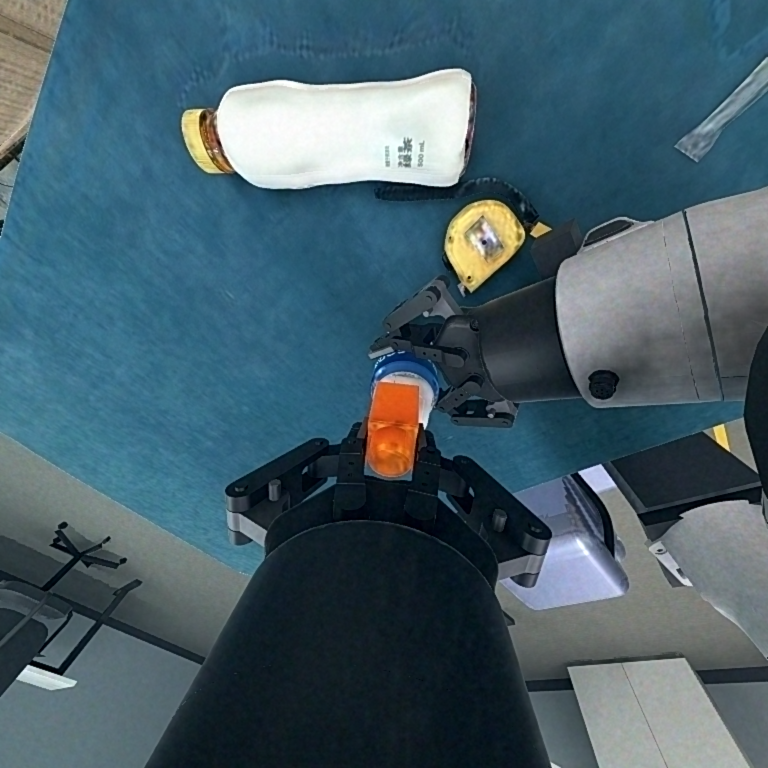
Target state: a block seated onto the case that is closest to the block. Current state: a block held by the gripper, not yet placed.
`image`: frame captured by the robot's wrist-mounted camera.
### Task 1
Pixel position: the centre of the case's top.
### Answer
(401, 413)
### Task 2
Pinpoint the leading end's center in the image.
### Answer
(394, 415)
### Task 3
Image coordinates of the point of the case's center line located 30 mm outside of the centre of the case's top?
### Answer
(398, 439)
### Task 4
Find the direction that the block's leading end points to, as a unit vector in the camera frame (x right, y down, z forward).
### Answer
[0.11, -0.57, 0.81]
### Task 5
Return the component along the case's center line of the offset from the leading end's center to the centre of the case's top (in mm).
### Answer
9 mm
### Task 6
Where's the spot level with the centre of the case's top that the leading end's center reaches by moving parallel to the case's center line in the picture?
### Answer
(395, 408)
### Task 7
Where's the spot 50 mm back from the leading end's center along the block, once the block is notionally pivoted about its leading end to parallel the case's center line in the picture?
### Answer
(386, 465)
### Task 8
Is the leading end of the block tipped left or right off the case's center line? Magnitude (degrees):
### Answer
left, 1°
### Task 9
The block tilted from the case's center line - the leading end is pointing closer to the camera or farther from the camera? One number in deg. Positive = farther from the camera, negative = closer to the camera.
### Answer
-4
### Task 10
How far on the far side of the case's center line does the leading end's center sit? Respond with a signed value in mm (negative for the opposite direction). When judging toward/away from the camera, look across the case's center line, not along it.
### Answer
-5
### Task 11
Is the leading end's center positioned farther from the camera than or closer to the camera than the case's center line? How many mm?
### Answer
closer, 5 mm
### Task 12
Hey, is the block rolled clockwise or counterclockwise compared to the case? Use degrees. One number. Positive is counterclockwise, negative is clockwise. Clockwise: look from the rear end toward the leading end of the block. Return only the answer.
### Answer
0
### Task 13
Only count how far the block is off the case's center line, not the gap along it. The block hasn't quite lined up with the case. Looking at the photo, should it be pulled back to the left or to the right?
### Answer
It should be pulled back to the right.
